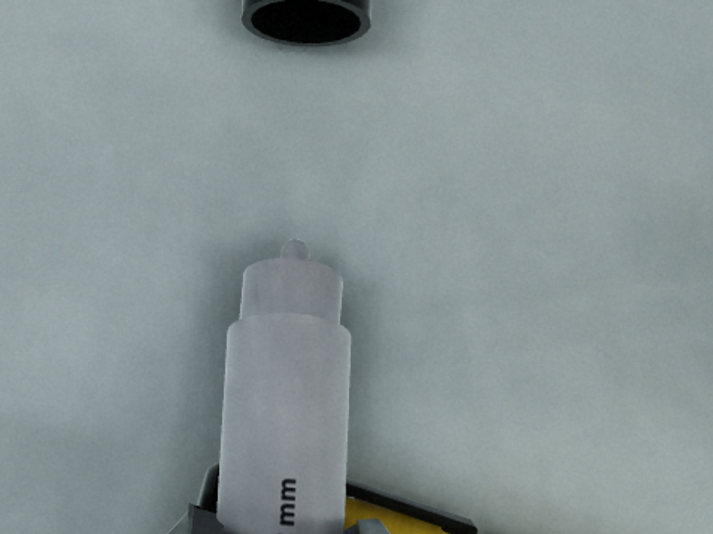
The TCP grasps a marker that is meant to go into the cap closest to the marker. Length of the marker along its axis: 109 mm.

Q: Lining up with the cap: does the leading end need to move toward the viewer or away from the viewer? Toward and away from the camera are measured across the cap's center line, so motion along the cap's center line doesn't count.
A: toward

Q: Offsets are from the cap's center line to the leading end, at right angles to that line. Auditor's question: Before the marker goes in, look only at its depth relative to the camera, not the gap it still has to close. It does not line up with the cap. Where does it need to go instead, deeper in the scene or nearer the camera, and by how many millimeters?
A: Nearer the camera, 3.1 mm

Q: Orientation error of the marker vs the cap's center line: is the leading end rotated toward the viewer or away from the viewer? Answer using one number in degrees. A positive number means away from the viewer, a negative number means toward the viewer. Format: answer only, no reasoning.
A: 12

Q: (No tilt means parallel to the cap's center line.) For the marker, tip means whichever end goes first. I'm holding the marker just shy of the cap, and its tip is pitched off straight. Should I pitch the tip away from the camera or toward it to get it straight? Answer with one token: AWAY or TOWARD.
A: TOWARD
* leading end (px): x=296, y=240
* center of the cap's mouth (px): x=306, y=22
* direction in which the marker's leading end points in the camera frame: [0.05, -0.96, 0.26]

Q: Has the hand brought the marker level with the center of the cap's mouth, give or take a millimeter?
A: no
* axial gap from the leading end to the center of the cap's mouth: 27.5 mm
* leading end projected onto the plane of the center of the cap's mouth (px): x=306, y=31
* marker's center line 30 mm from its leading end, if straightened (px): x=284, y=471
